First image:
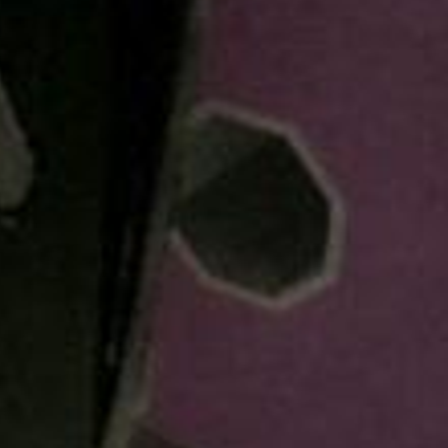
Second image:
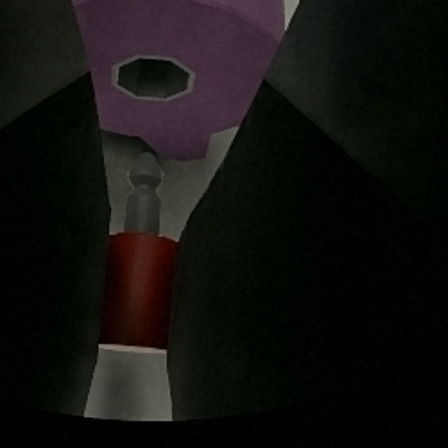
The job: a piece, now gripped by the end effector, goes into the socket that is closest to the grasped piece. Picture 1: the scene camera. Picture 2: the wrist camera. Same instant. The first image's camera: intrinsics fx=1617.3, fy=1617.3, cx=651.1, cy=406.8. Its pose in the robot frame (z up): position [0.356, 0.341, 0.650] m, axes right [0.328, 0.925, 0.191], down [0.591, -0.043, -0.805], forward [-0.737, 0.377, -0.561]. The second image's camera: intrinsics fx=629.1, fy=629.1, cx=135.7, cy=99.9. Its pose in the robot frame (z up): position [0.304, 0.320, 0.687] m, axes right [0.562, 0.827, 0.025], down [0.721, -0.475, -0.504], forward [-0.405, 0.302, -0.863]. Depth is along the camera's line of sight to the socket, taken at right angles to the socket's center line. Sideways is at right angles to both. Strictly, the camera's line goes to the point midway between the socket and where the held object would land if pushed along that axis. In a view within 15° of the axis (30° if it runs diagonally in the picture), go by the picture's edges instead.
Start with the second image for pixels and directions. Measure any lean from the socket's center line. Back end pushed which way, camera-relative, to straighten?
Toward the camera.
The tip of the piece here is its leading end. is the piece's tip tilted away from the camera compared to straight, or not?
no
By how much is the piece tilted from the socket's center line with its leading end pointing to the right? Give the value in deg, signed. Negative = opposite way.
0
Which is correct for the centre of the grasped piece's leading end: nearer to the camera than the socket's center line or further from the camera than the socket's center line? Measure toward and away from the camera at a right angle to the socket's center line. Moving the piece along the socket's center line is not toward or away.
further
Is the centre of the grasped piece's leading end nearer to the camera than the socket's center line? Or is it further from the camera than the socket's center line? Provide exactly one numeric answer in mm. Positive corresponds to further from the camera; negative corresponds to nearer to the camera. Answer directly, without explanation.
4.3
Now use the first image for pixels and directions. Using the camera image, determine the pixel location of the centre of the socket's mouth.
[245, 208]
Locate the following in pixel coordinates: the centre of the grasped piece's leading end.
[138, 345]
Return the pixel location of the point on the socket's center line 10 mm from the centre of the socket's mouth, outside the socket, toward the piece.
[162, 270]
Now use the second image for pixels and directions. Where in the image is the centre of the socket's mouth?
[152, 79]
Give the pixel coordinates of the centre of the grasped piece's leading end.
[147, 153]
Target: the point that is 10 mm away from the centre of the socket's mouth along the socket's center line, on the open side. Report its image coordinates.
[148, 129]
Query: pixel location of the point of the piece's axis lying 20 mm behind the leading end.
[137, 271]
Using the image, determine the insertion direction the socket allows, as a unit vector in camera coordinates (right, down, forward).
[0.08, -0.86, 0.50]
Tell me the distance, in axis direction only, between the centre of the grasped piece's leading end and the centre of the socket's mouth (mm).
12.5 mm
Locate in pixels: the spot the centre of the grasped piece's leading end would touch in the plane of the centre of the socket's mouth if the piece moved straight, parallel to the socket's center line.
[151, 91]
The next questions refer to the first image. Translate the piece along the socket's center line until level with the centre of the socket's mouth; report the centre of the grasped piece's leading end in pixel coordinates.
[243, 262]
